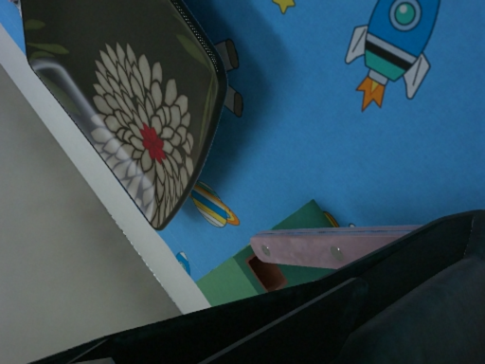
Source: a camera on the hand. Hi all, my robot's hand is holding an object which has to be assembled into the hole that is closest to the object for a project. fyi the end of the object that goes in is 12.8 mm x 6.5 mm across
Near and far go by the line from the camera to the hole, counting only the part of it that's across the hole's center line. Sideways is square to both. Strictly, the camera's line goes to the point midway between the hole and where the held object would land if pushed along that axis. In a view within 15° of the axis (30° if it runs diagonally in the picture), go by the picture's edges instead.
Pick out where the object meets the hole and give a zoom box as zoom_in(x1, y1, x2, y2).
zoom_in(180, 190, 310, 320)
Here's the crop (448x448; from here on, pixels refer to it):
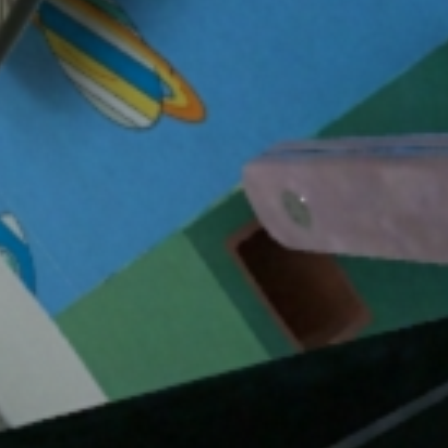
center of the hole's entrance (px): [299, 280]
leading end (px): [268, 194]
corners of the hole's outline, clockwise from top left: [232, 248], [290, 205], [365, 311], [309, 359]
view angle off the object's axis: 29°
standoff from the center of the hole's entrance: 8.9 mm
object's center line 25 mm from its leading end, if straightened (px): [359, 136]
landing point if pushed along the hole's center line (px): [241, 212]
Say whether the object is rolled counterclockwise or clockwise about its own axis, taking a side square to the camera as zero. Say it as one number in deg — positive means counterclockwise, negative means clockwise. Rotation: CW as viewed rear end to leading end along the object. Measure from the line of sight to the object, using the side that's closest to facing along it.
+32
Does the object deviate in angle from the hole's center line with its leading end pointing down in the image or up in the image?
up
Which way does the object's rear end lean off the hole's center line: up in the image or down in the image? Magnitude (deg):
down, 16°
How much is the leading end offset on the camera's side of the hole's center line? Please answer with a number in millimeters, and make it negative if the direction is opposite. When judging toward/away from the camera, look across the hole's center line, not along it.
+2.7
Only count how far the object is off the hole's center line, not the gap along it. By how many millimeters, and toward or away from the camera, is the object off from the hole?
2.7 mm toward the camera.
